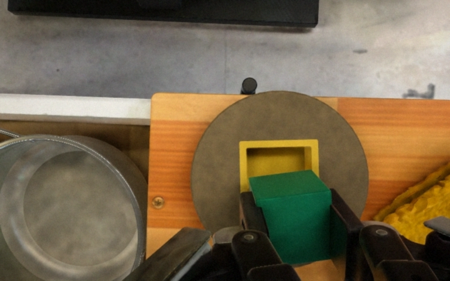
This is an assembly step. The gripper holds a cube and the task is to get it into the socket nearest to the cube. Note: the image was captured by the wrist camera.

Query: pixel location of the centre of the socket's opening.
[279, 179]
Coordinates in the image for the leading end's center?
[282, 203]
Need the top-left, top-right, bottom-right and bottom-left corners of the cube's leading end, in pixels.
[247, 177], [311, 168], [316, 228], [254, 236]
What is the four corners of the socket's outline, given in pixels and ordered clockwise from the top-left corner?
[246, 147], [311, 146], [313, 211], [247, 213]
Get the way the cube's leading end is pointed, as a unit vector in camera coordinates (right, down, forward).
[-0.04, -0.21, 0.98]
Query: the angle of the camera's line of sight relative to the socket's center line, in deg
9.0°
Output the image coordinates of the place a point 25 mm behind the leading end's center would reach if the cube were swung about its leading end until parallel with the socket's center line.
[291, 212]
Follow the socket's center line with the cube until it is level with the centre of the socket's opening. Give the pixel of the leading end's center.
[279, 200]
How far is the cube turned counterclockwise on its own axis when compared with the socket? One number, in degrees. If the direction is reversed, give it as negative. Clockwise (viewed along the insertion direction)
5.7
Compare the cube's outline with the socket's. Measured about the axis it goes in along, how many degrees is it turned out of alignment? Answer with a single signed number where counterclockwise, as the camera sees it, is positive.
+5.7 degrees
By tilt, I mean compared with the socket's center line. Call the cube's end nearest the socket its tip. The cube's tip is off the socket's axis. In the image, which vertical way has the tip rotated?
Up
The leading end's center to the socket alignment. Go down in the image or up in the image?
Up
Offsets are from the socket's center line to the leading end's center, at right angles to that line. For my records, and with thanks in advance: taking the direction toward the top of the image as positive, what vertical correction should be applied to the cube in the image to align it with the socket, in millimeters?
+10.0 mm
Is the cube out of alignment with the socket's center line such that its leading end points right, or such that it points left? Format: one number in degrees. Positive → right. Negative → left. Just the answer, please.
-2.8
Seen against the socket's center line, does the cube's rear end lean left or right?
Right
